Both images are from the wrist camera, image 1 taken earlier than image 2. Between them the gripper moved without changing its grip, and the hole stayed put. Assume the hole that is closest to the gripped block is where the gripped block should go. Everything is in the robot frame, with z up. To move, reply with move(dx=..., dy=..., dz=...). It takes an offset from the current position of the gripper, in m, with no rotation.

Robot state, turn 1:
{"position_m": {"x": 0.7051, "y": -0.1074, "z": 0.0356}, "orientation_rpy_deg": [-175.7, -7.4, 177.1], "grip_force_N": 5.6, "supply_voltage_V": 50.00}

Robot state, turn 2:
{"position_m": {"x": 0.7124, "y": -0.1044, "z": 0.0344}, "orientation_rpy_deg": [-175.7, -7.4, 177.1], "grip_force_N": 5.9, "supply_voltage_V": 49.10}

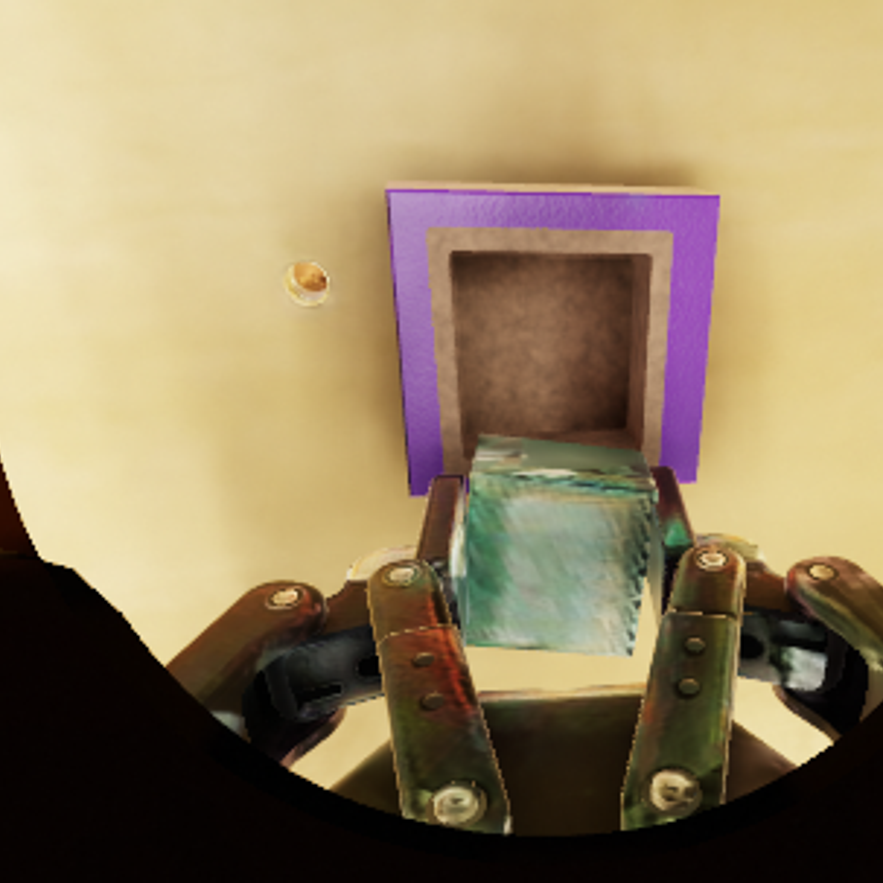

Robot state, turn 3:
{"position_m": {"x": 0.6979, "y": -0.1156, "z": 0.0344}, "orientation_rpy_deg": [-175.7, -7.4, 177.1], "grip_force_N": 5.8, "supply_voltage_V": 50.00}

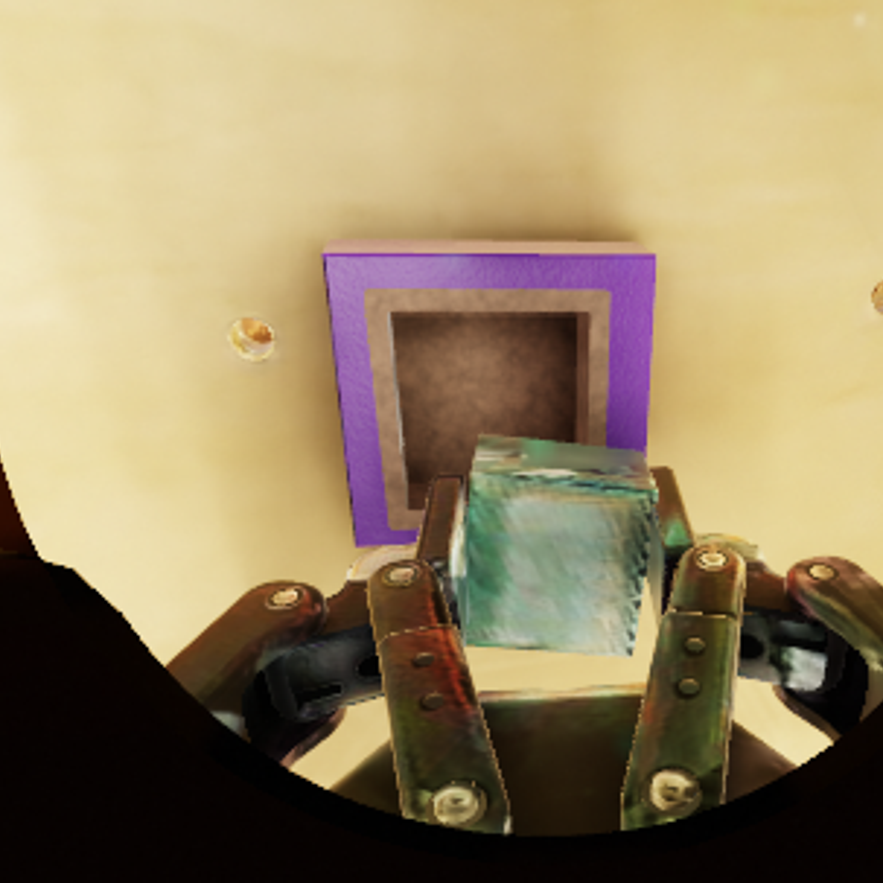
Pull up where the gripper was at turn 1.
{"x": 0.7051, "y": -0.1074, "z": 0.0356}
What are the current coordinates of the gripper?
{"x": 0.6979, "y": -0.1156, "z": 0.0344}
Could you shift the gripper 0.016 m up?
move(dx=0.0000, dy=0.0000, dz=0.0160)
